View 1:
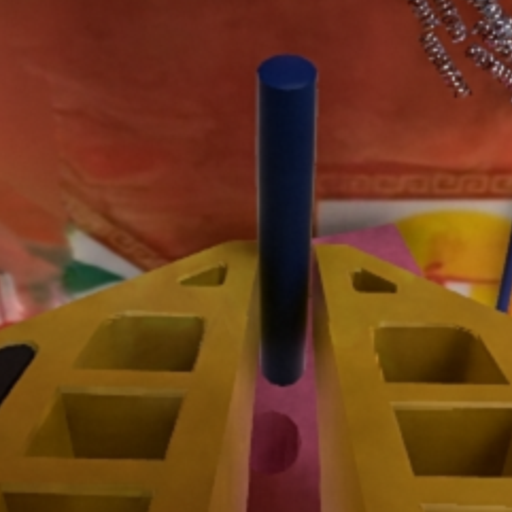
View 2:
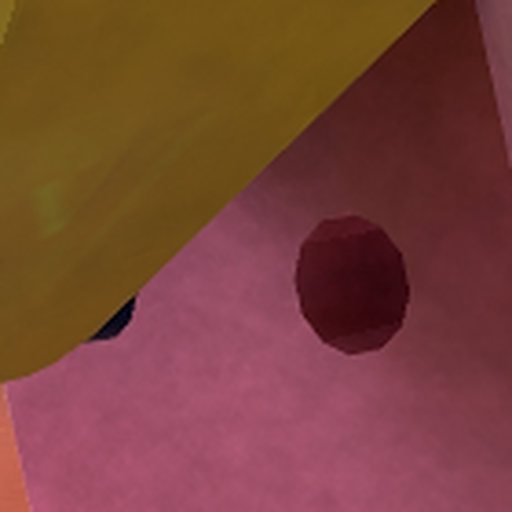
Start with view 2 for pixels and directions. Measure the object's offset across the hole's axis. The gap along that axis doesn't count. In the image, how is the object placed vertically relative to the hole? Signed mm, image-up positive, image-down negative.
+3.2 mm
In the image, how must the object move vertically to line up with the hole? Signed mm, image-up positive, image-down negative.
-3.2 mm
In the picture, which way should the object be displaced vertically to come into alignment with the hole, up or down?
Down
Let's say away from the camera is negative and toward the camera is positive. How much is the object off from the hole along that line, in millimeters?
-1.1 mm
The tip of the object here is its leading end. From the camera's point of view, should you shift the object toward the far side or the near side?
The near side
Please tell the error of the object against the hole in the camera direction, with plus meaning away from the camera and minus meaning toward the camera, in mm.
+1.1 mm
